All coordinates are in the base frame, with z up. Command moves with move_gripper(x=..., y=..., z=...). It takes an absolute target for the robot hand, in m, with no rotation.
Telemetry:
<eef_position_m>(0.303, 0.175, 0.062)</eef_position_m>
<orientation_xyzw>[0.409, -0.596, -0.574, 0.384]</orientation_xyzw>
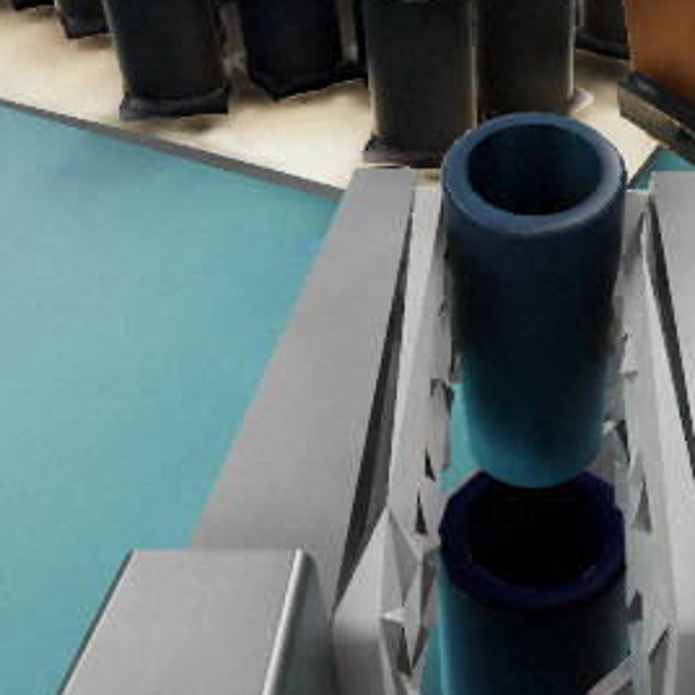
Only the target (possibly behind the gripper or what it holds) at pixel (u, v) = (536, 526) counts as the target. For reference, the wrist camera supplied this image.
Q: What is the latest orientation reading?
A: [0.409, -0.596, -0.574, 0.384]
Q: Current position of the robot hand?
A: (0.303, 0.175, 0.062)
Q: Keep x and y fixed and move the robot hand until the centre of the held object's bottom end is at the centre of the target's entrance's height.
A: move_gripper(x=0.303, y=0.175, z=0.054)
